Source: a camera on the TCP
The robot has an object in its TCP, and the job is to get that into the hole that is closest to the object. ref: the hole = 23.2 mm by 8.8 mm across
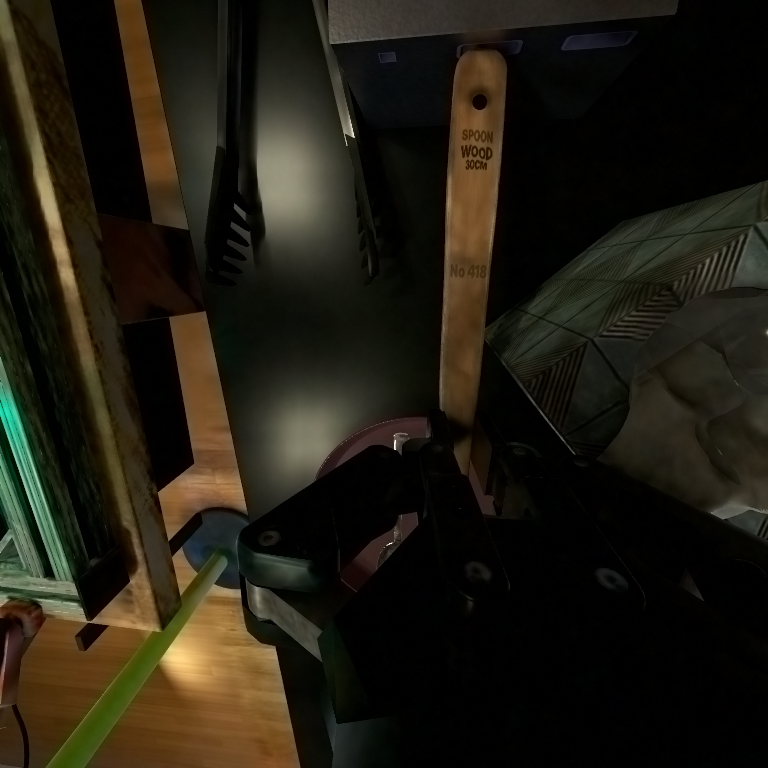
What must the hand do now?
Tilt the object's rear end 12° to the far side, pivoting on its leading end. Turn it 6° counterclockwise, as seen from its rear end. Shift the object 2.8 mm right. Then push it straight in.
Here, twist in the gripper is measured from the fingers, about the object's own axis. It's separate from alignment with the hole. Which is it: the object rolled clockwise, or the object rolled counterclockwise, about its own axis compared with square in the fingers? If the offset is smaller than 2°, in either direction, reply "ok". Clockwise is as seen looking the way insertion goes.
ok
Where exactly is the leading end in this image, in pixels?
(481, 53)
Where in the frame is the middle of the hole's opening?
(488, 49)
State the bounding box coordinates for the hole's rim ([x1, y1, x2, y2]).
[459, 40, 519, 57]
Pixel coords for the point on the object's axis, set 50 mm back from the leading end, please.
(473, 178)
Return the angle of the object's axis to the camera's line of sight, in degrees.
53°
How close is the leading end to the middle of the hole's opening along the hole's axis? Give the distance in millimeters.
1.1 mm
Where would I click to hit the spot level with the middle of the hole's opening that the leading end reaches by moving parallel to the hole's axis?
(481, 50)
